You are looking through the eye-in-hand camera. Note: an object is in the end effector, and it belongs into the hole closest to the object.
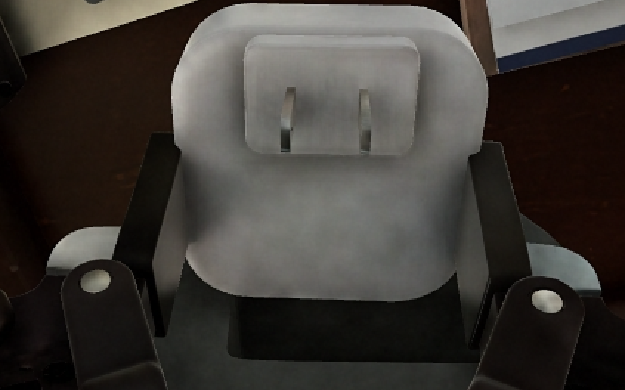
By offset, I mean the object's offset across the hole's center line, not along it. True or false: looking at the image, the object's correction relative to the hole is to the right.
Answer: True
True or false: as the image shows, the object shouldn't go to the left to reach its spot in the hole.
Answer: True
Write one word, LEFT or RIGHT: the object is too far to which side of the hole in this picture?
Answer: LEFT
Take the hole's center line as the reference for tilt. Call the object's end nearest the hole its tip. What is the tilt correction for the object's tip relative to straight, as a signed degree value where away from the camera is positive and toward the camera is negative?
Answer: +12°
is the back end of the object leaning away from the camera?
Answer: yes
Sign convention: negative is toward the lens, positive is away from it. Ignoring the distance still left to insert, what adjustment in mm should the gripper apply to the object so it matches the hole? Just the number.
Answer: -9.6
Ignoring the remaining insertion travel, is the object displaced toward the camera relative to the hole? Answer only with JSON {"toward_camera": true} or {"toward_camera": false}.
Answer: {"toward_camera": false}
